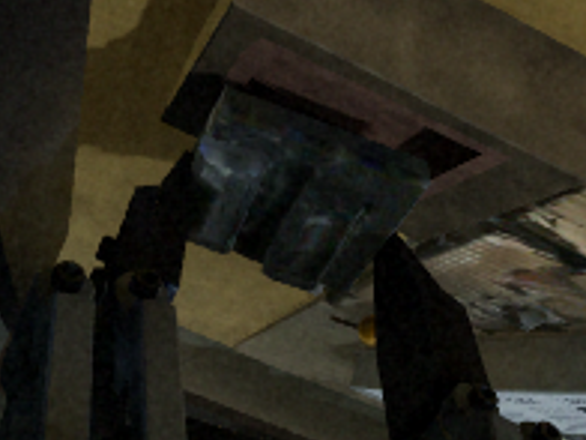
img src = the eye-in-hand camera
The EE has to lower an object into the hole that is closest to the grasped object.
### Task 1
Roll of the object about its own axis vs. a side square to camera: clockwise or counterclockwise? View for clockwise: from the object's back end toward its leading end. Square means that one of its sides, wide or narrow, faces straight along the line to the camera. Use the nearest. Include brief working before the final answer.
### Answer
Across its leading end, its midline runs from [192, 143] to [383, 216]
Square to the camera, that would run from [186, 174] to [396, 186]
So it's rolled about 22° clockwise
Final answer: clockwise
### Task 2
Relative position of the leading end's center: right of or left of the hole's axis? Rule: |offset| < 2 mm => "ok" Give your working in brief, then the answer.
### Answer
Leading end at [290, 180], hole at [343, 132]
Gap along the axis ≈ 13.9 mm
Pushed straight in, it lands at [308, 133]
Its miss has a component of 32.9 px left
Scale that way ≈ 3.92 px/mm
Offset = 32.9 / 3.92 = 8.4 mm
Final answer: left
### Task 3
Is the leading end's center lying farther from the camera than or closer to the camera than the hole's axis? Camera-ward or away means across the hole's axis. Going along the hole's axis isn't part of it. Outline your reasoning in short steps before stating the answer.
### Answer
Leading end at [290, 180], hole at [343, 132]
Gap along the axis ≈ 13.9 mm
Pushed straight in, it lands at [308, 133]
Its miss has a component of 12.4 px farther from the camera
Scale that way ≈ 1.64 px/mm
Offset = 12.4 / 1.64 = 7.6 mm
Final answer: farther
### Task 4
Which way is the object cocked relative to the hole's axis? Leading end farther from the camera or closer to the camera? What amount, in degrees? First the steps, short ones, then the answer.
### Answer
If it were straight, the object would be seen about 69° from end-on
It's seen about 40° from end-on
Its back end leans 69 - 40 = 29° closer to the camera, so its leading end points farther from the camera
Final answer: farther, 29 deg
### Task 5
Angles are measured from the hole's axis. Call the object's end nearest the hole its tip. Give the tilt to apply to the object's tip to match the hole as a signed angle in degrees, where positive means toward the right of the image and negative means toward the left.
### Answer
+11°
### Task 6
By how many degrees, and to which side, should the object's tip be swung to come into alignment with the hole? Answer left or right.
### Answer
11 degrees, right
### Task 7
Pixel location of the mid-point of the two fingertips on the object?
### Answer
[285, 196]
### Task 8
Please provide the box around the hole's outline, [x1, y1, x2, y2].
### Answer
[228, 57, 474, 195]
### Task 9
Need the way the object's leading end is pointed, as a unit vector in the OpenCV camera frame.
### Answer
[0.05, -0.63, 0.78]
